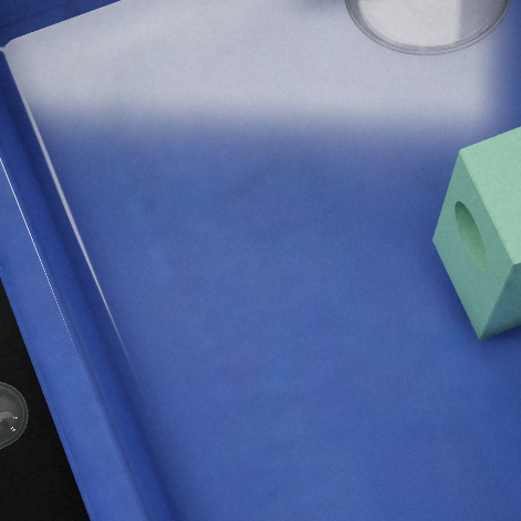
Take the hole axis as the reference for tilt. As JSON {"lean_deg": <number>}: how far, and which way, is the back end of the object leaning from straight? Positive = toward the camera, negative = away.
{"lean_deg": -16}
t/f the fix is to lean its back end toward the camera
true
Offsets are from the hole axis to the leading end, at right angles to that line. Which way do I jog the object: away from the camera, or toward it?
away
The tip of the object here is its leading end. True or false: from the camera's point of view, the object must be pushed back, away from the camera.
True
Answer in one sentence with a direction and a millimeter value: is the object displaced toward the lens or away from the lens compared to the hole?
It is displaced 12.2 mm toward the lens.
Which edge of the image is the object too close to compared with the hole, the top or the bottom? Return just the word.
top
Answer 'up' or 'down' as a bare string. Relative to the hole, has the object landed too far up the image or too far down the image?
up
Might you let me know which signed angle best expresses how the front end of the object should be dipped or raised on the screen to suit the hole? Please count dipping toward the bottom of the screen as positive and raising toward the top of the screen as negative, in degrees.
+3°
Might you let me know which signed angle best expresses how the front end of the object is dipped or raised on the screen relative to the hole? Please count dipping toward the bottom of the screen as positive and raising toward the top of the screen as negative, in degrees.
-3°
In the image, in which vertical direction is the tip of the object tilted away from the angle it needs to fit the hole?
Up
